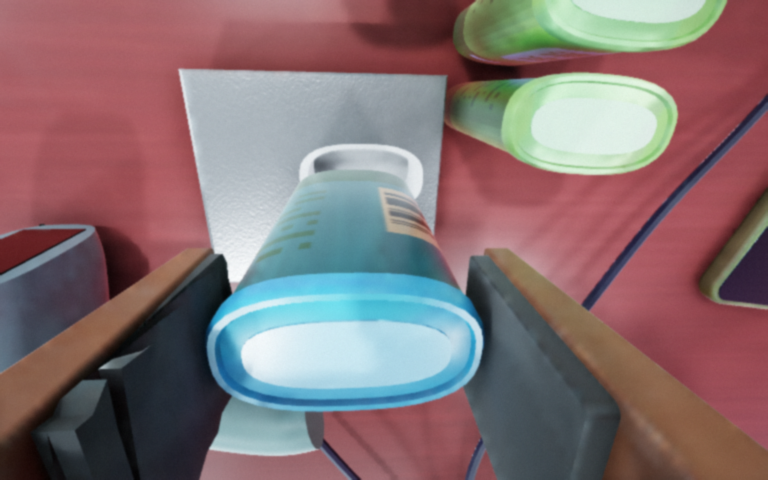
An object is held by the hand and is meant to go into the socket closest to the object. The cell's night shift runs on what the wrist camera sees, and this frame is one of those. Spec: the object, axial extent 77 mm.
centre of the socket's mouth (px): [362, 178]
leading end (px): [353, 200]
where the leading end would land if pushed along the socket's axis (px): [354, 187]
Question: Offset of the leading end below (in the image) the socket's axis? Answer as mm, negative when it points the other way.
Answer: 3
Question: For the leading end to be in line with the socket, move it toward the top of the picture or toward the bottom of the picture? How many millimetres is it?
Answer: 3 mm up
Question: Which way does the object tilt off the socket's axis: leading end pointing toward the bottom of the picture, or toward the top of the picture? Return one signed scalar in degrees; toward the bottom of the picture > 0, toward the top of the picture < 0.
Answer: 0
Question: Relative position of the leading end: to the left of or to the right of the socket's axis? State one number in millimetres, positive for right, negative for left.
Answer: -3
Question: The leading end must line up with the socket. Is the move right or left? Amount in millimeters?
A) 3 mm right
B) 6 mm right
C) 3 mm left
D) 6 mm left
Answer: A
